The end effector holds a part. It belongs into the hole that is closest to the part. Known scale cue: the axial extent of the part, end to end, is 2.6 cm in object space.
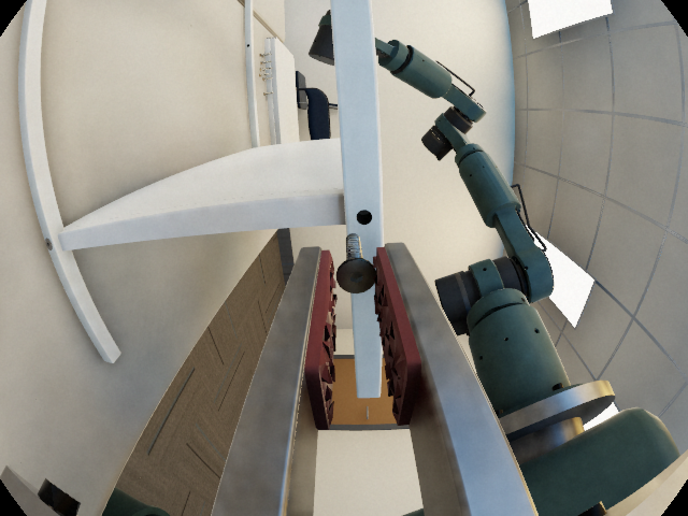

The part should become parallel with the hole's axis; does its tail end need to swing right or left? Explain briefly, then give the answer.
Leading end at (352, 239)
20 mm back along its center line: (355, 266)
If it were straight, that would be at (351, 268)
The difference has a component of 4.1 px right
At about 3.67 px/mm, that's 4.1 / 3.67 = 1.1 mm
Its tail end leans asin(1.1 / 20) = 3° that way, so its leading end points left
Final answer: Left
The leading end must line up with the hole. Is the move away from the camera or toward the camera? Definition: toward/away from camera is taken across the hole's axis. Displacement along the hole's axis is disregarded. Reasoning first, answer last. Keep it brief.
Leading end at (352, 239), hole at (364, 217)
Gap along the axis ≈ 20.5 mm
Pushed straight in, it lands at (353, 219)
Its miss has a component of 1.7 px away from the camera
Scale that way ≈ 2.34 px/mm
Offset = 1.7 / 2.34 = 0.7 mm
Final answer: Toward
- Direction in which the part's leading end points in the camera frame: [-0.01, -0.43, 0.90]
